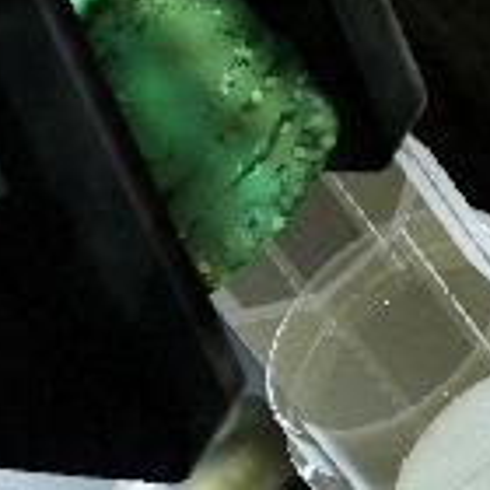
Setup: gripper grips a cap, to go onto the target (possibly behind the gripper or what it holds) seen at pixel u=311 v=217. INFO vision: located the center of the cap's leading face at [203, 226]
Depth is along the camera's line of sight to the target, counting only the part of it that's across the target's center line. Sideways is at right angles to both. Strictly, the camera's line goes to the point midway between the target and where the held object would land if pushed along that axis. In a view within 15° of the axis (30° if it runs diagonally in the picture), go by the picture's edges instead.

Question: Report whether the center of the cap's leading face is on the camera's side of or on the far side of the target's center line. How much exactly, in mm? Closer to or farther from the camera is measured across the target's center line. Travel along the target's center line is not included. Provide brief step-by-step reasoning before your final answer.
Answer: Lower end at [203, 226], target at [311, 217]
Gap along the axis ≈ 8.9 mm
Pushed straight on, it lands at [270, 309]
Its miss has a component of 43.9 px towards the camera
Scale that way ≈ 7.37 px/mm
Offset = 43.9 / 7.37 = 6.0 mm
Final answer: camera's side, 6.0 mm
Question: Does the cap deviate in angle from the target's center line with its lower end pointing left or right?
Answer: right
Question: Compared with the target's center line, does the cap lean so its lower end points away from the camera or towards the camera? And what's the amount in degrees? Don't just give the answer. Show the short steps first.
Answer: If it were straight, the cap would be seen about 60° from end-on
It's seen about 73° from end-on
Its top leans 73 - 60 = 13° away from the camera, so its lower end points towards the camera
Final answer: towards, 13°
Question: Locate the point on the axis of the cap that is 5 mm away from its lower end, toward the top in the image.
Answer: [158, 174]
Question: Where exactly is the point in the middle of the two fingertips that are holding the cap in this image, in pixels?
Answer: [213, 276]
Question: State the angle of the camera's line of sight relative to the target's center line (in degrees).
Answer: 58°
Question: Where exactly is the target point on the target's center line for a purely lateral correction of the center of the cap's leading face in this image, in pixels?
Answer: [248, 135]
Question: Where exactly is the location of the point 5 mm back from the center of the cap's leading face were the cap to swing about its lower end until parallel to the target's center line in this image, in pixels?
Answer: [164, 177]
